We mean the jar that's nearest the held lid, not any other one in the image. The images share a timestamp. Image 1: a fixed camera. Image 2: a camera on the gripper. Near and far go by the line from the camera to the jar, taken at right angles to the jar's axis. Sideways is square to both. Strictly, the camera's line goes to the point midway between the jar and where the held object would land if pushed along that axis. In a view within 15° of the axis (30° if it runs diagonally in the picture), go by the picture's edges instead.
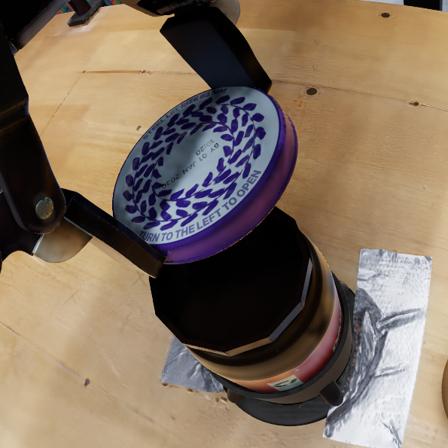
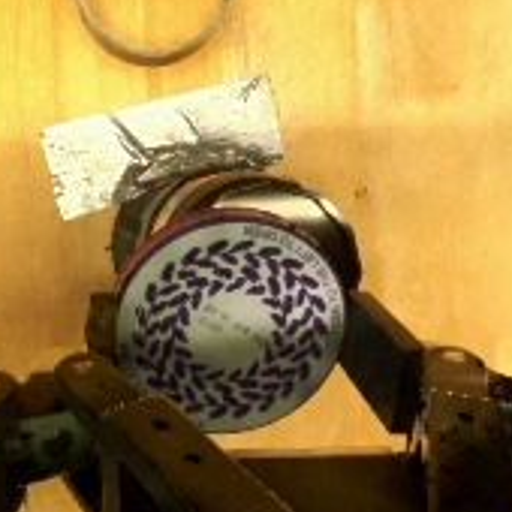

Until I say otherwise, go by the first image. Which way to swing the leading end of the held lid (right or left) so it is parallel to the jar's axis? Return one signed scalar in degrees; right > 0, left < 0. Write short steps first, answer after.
Leading end at (204, 173)
10 mm back along its center line: (187, 155)
If it were straight, that would be at (192, 156)
The difference has a component of 3.9 px left
At about 3.2 px/mm, that's 3.9 / 3.2 = 1.2 mm
Its rear end leans asin(1.2 / 10) = 7° that way, so its leading end points right
=> -7
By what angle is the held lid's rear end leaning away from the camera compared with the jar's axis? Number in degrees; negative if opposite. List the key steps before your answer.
If it were straight, the held lid would be seen about 41° from end-on
It's seen about 52° from end-on
Its rear end leans 52 - 41 = 11° farther from the camera, so its leading end points closer to the camera
=> 11
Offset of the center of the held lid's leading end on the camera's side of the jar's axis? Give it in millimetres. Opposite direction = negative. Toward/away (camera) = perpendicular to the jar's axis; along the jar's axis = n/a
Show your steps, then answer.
The first image: leading end at (204, 173), jar at (224, 267)
The second image: leading end at (224, 319), jar at (272, 273)
Let g be the gap along the axis, d the offset away from the first image's camera, and s the offset to the right in the first image
s ≈ 13.3 mm
In the first image it looks 27.8 mm out along the axis: 0.49 g + 0.87 d - 0.08 s = 27.8
In the second image it looks 17.6 mm across the axis (down is positive): 1.0 d - 0.08 s = 17.6
Solving: g = 25.8 mm, d = 18.7 mm
=> -18.7
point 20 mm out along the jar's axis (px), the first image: (204, 244)
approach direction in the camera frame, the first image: [0.36, 0.37, 0.86]
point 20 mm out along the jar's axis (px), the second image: (290, 281)
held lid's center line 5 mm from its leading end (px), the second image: (227, 327)
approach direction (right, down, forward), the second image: [-0.06, -0.11, 0.99]
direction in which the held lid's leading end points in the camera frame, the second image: [-0.07, -0.33, 0.94]
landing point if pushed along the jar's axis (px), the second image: (210, 304)
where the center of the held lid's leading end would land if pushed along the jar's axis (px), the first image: (228, 211)
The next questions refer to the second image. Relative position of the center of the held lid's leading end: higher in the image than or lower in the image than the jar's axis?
lower
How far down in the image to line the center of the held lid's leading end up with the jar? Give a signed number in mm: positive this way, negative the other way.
-10.1
